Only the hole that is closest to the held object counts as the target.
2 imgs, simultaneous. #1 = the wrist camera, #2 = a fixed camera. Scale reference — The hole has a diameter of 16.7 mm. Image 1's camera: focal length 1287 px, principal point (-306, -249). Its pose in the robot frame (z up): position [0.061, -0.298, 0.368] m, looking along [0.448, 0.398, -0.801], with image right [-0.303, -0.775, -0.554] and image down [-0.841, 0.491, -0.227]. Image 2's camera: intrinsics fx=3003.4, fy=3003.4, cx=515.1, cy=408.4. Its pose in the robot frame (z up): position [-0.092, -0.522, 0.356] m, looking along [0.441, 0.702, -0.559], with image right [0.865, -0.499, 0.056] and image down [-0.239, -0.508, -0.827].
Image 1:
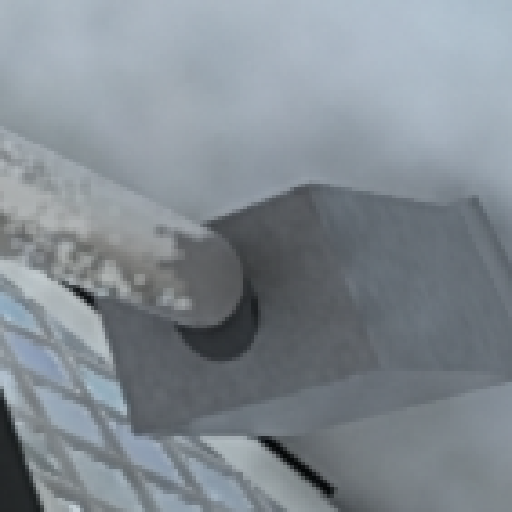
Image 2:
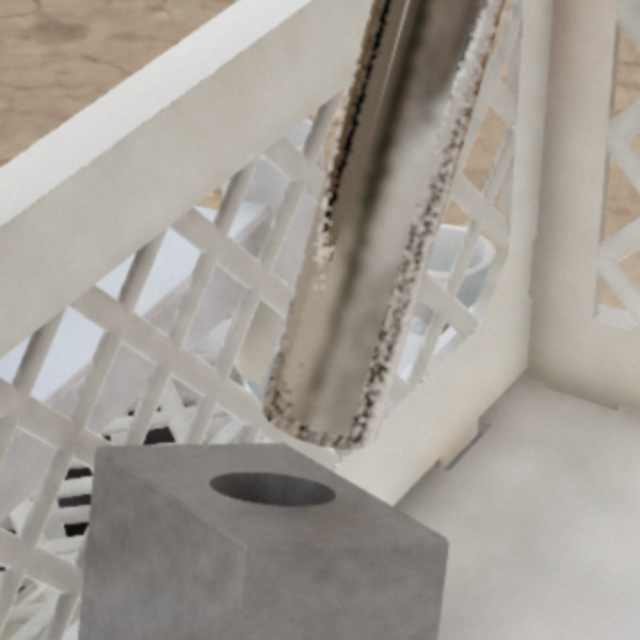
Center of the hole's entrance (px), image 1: (213, 307)
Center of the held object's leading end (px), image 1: (194, 275)
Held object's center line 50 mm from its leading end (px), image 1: (48, 213)
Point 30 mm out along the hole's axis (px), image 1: (99, 298)
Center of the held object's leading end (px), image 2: (320, 421)
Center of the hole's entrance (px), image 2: (272, 489)
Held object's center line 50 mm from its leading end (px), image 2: (420, 65)
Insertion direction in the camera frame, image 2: [-0.12, 0.97, 0.22]
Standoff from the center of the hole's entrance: 10.6 mm
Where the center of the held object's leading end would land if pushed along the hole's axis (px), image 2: (311, 499)
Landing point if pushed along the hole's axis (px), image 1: (232, 279)

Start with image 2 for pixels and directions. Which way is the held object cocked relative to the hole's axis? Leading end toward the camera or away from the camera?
Away

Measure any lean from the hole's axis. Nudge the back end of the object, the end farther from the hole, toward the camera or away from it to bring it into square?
Away from it

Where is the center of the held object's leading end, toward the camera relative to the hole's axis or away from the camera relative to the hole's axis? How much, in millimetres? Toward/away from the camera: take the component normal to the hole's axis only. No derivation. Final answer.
Toward, 3.3 mm

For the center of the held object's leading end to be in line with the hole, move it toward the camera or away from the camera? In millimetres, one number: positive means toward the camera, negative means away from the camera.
-3.3

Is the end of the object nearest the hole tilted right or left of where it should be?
left

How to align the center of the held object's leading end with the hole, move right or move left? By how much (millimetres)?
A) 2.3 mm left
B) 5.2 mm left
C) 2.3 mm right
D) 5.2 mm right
B

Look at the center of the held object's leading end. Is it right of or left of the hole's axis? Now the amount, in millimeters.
Right, 5.2 mm

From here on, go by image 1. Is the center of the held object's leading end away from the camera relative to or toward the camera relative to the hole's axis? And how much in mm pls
Toward, 4.0 mm
